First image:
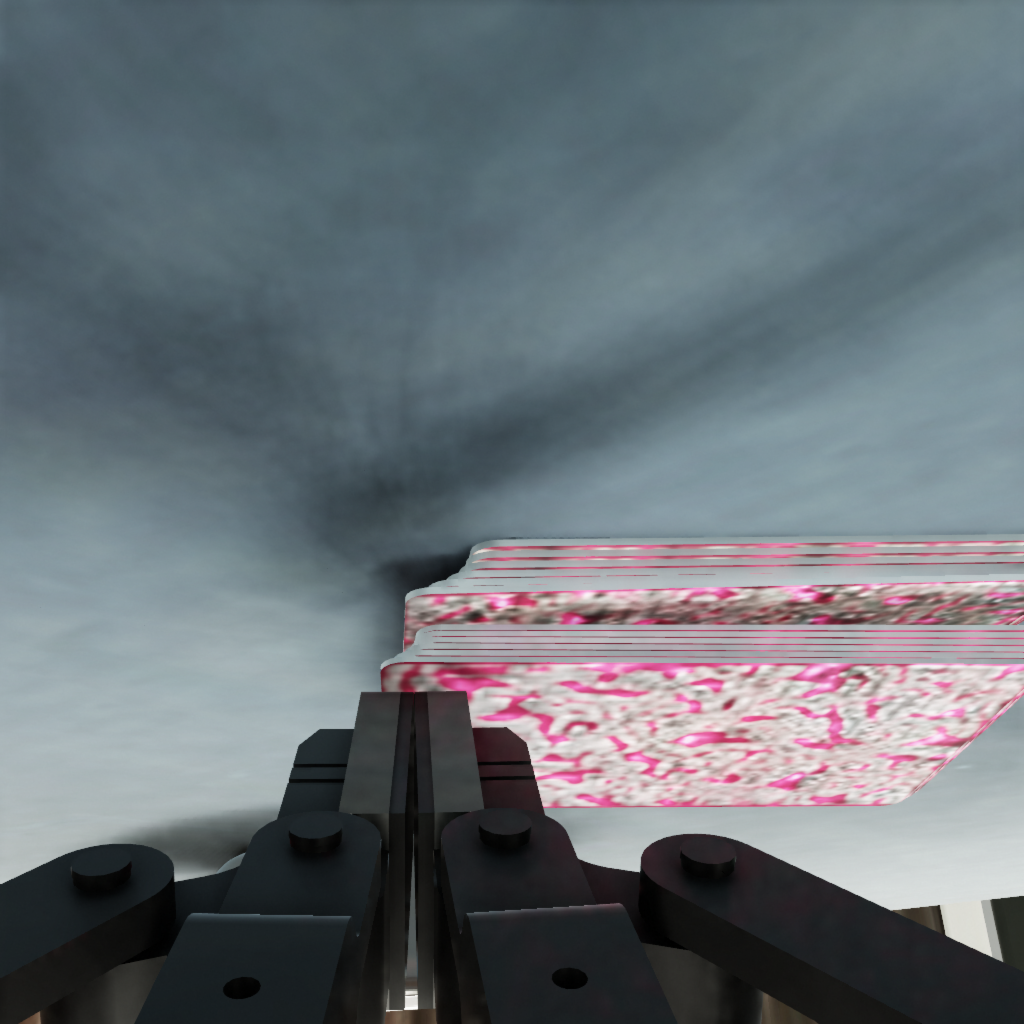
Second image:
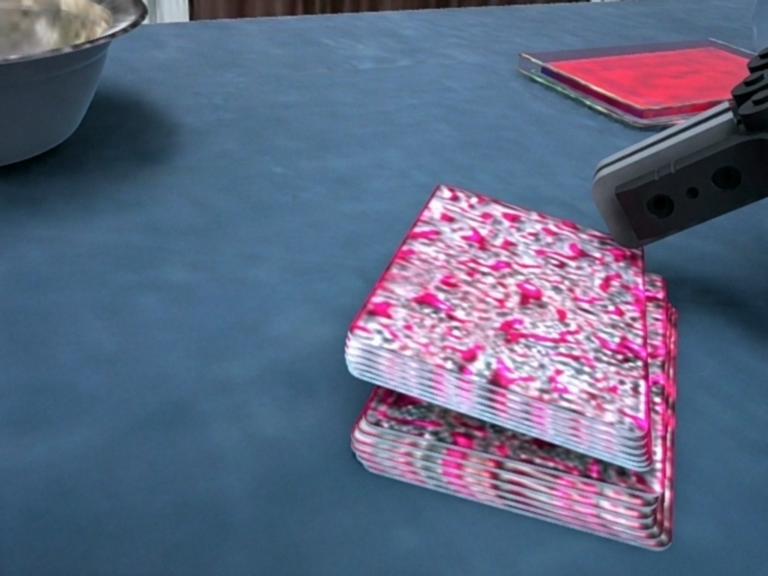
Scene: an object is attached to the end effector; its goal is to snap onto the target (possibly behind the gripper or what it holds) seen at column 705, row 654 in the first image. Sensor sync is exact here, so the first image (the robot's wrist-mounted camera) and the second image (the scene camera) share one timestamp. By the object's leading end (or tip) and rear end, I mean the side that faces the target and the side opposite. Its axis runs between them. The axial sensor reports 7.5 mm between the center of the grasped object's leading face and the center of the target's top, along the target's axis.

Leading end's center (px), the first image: (707, 712)
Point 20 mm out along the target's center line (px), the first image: (722, 790)
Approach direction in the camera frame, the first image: [-0.06, -0.91, 0.40]
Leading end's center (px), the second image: (519, 309)
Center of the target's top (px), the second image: (535, 339)
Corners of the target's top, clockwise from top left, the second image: (455, 234), (669, 275), (664, 509), (349, 428)
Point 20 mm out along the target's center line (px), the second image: (549, 265)
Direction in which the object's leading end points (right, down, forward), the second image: [-0.20, 0.84, 0.50]
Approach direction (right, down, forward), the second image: [-0.06, 0.86, 0.51]
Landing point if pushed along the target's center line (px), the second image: (514, 336)
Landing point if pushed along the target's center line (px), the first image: (701, 664)
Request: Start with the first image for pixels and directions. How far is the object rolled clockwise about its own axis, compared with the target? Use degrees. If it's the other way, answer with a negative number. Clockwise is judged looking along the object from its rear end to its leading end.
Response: -2
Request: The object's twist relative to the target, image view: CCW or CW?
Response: CCW
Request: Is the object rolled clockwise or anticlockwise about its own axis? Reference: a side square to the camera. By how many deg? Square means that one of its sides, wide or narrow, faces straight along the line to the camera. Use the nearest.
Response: Clockwise, 14°
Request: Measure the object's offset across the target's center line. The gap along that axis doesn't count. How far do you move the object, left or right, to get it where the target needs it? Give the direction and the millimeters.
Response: 1 mm right
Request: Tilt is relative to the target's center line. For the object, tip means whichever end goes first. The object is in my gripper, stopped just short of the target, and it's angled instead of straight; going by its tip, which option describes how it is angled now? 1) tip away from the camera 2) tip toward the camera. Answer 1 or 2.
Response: 1
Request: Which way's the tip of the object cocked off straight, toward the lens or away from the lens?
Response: Away
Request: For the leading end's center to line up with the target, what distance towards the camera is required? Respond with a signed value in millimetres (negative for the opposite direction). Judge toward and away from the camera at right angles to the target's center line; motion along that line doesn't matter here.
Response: 5
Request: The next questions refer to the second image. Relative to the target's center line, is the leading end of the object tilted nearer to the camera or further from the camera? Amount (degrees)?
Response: Nearer, 2°
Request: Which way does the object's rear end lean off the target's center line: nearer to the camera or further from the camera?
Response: Further
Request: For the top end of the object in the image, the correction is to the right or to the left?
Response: left
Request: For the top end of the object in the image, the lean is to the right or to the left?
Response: right
